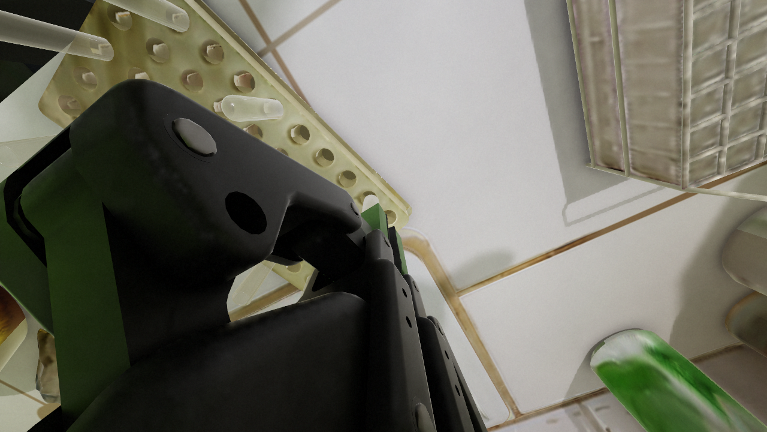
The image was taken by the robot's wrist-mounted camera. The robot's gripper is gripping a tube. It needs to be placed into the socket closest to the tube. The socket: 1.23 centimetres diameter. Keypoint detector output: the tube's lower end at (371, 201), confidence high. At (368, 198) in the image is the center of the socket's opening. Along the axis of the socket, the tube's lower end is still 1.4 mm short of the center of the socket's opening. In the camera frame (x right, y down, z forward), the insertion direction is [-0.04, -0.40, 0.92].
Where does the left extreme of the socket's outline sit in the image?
(360, 198)

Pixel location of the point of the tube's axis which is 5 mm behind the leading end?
(371, 204)

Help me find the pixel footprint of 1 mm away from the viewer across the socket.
1.3

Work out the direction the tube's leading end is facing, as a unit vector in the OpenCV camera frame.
[-0.02, -0.39, 0.92]

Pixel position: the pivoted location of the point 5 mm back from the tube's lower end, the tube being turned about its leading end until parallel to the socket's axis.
(371, 204)

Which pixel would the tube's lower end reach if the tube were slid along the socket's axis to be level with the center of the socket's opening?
(371, 201)

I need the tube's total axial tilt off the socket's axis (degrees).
1 degree
